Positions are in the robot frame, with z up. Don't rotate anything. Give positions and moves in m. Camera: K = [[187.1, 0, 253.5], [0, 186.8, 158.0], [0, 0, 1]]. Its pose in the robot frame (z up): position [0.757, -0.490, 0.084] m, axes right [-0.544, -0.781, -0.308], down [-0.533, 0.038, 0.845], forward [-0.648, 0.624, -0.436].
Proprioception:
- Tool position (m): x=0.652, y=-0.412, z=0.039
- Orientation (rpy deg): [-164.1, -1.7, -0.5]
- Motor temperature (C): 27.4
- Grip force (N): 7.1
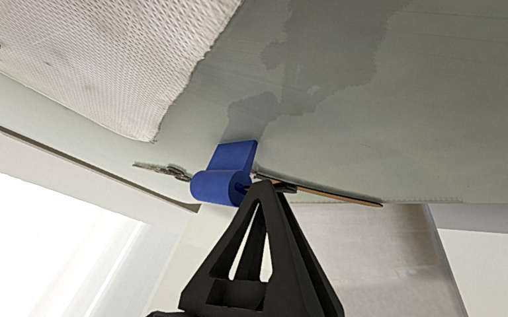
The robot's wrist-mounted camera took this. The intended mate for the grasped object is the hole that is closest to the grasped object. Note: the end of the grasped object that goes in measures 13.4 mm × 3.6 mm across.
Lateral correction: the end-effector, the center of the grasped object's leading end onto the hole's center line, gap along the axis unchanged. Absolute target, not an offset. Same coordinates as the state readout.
x=0.656, y=-0.412, z=0.041
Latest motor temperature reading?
27.4 C
